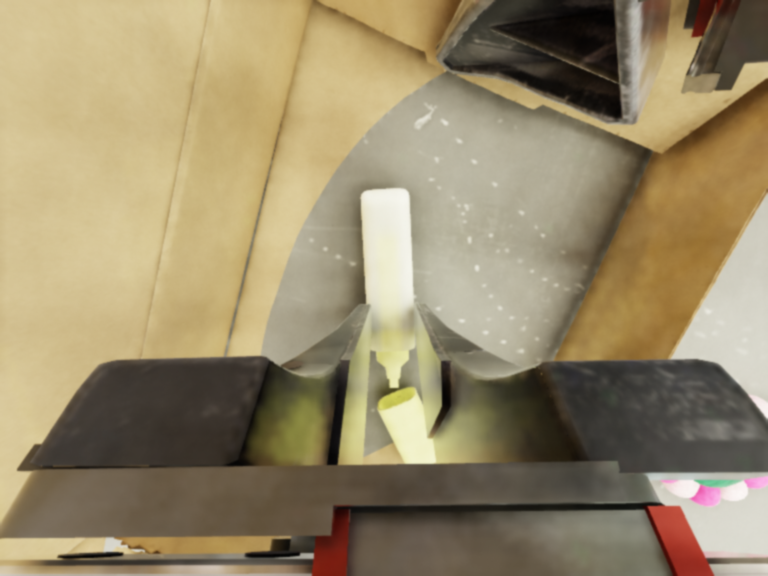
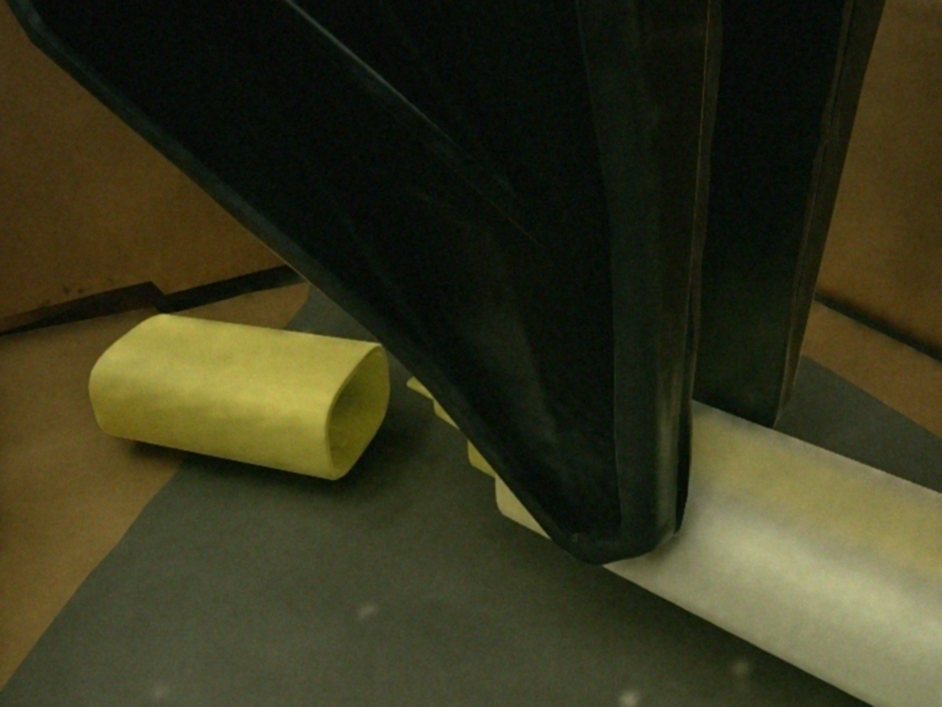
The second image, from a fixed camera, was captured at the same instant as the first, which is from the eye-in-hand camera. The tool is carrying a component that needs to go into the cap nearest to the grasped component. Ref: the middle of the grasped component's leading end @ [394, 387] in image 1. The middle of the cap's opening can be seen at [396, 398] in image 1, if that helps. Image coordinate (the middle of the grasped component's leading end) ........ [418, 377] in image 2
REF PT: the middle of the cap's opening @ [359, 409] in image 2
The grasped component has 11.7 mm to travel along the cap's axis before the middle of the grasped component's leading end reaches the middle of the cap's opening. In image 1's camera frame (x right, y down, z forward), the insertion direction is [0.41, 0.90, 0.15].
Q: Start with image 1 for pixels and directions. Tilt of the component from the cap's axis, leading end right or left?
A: left
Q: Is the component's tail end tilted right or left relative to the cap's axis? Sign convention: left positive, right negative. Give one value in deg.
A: -21
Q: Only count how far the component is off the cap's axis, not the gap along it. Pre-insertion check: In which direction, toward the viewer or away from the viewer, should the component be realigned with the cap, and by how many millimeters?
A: Away from the viewer, 10.8 mm
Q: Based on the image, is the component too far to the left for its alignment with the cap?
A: No
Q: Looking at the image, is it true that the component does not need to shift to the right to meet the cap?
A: Yes
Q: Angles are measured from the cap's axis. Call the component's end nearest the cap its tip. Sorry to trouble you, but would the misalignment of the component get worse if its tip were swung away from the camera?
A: Yes
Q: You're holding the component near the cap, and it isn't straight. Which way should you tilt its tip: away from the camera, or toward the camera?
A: toward
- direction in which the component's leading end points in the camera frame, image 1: [0.05, 0.98, 0.17]
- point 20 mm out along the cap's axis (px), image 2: [483, 430]
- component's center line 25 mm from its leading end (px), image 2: [564, 442]
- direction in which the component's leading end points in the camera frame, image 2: [-0.77, -0.31, 0.55]
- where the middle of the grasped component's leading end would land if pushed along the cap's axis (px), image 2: [342, 365]
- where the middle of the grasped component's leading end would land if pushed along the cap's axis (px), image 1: [403, 405]
